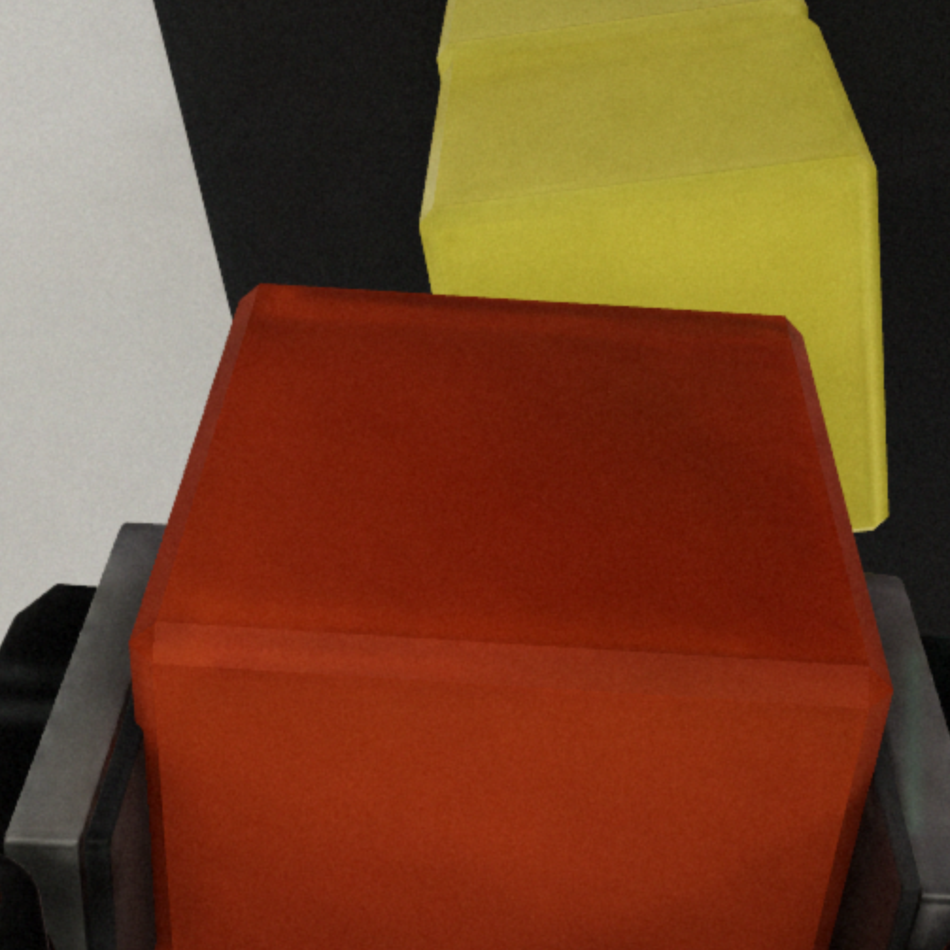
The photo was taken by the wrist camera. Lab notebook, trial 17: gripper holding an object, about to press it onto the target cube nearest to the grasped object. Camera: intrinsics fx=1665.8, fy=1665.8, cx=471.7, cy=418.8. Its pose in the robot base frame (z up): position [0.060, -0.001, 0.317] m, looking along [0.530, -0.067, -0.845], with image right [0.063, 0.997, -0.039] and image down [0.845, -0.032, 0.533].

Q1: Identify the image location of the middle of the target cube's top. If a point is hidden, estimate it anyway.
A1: [666, 386]
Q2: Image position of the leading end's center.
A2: [506, 516]
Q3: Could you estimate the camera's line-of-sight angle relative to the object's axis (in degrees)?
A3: 36 deg
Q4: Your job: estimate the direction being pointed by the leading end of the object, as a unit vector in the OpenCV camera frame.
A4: [0.04, -0.54, 0.84]
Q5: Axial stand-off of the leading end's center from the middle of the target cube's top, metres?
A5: 0.0332 m
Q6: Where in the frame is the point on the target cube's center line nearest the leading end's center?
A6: [686, 562]
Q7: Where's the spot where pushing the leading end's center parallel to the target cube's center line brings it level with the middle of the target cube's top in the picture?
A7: [512, 346]
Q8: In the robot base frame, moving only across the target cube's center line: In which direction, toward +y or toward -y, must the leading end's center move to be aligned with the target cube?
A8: +y
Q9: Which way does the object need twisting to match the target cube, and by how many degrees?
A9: Counterclockwise, 12°
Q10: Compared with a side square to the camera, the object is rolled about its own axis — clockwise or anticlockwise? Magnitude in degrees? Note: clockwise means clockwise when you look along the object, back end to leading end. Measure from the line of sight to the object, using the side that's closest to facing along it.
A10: clockwise, 2 deg
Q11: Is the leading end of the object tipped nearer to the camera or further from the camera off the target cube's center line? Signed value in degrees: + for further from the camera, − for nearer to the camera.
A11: 0
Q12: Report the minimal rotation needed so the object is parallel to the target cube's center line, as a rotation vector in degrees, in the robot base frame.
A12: [0, 0, 0]
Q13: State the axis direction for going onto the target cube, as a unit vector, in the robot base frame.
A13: [0.00, 0.00, -1.00]
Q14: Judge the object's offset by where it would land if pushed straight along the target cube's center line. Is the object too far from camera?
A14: No
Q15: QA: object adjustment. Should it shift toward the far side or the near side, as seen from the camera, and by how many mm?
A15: Far side, 6.2 mm
